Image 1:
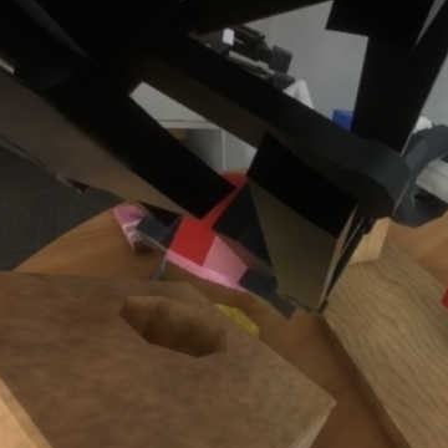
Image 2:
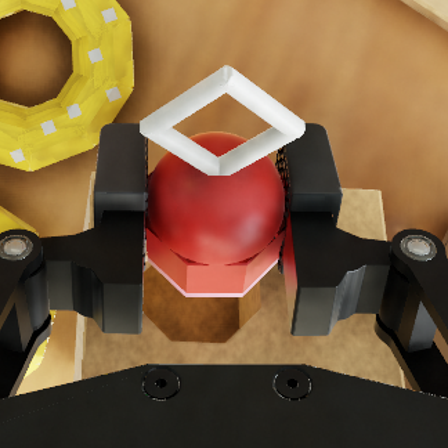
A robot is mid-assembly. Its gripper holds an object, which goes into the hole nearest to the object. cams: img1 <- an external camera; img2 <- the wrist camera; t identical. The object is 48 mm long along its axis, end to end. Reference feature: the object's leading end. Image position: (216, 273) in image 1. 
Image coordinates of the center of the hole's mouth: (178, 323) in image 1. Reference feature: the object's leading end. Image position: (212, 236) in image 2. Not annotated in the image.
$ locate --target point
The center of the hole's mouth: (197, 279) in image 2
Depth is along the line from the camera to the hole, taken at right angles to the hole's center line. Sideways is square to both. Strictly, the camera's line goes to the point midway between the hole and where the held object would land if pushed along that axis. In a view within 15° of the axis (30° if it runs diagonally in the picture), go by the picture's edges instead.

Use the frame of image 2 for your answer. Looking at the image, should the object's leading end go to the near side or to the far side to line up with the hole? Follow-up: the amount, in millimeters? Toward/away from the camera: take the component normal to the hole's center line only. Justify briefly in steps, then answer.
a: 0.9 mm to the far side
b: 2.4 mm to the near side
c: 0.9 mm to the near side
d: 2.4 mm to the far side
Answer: Image 2: leading end at (212, 236), hole at (197, 279)
Image 1: leading end at (216, 273), hole at (178, 323)
Let g be the gap along the axis, d the offset away from image 2's camera, and s the offset to the right in image 2
s ≈ -0.4 mm
In image 2 it looks 7.6 mm out along the axis: 0.4 g + 0.92 d = 7.6
In image 1 it looks 13.0 mm out along the axis: 0.91 g + 0.22 d - 0.36 s = 13.0
Solving: g = 13.6 mm, d = 2.4 mm
So: b

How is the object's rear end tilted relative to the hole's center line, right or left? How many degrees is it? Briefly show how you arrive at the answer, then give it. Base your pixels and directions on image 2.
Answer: Leading end at (212, 236)
30 mm back along its center line: (220, 145)
If it were straight, that would be at (247, 152)
The difference has a component of 27.4 px left
At about 6.94 px/mm, that's 27.4 / 6.94 = 3.9 mm
Its rear end leans asin(3.9 / 30) = 7° that way, so its leading end points right
So: 7 degrees left

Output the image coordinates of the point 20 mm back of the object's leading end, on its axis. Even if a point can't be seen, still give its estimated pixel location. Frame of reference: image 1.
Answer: (252, 193)

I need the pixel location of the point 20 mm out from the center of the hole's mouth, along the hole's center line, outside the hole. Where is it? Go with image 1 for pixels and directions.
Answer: (221, 246)

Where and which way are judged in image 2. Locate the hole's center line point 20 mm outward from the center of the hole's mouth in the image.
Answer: (216, 234)

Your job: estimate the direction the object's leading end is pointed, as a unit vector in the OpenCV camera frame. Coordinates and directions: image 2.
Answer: [0.00, 0.56, 0.83]

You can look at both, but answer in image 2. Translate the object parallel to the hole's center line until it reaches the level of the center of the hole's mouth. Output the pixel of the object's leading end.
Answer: (199, 267)

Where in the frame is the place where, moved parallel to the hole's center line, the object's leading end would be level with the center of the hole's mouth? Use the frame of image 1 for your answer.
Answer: (187, 323)

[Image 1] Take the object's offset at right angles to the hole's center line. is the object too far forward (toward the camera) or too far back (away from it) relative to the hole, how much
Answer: too far back, 1.6 mm
